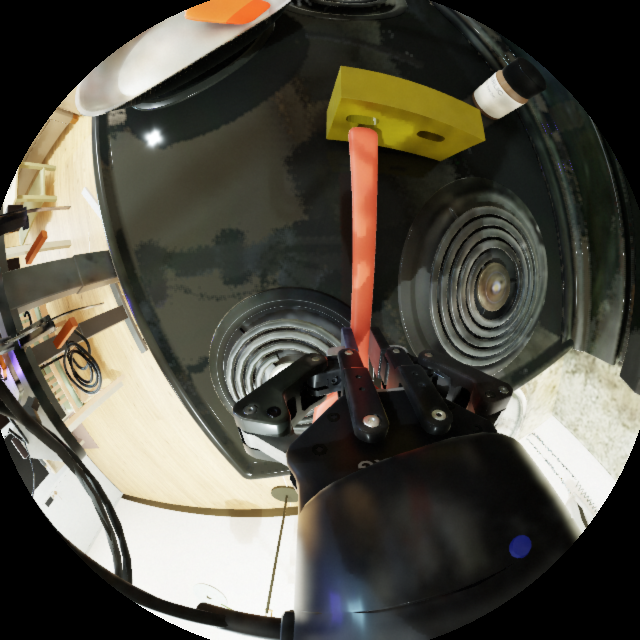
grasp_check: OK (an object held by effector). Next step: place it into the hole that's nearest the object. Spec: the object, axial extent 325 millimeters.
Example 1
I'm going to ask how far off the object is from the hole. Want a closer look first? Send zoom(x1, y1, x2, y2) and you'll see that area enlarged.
zoom(310, 80, 440, 210)
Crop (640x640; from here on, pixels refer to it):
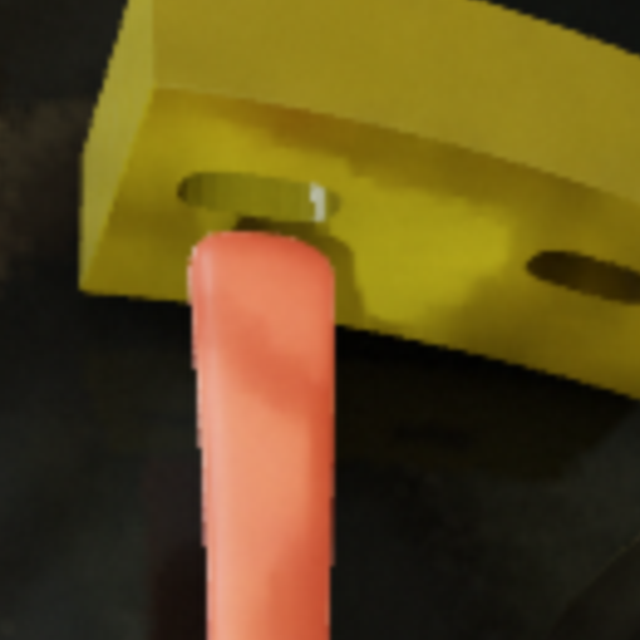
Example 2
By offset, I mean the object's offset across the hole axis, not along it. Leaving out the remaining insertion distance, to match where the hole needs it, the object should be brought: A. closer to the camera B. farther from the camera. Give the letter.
B
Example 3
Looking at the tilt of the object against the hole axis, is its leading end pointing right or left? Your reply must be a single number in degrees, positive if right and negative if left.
-1
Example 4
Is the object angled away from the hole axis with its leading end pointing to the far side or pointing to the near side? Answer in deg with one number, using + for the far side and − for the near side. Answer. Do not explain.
-3
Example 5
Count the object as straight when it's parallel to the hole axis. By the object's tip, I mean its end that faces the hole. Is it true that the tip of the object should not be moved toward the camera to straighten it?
Yes
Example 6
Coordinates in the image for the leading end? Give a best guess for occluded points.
[260, 239]
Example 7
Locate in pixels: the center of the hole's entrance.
[260, 196]
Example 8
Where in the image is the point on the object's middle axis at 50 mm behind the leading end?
[268, 563]
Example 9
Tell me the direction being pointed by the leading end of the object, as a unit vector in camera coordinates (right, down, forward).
[0.00, -0.94, -0.34]
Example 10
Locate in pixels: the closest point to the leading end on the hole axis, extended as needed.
[261, 247]
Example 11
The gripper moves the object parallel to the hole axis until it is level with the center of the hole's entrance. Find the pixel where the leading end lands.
[258, 188]
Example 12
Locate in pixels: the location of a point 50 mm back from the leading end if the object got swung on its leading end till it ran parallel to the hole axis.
[263, 558]
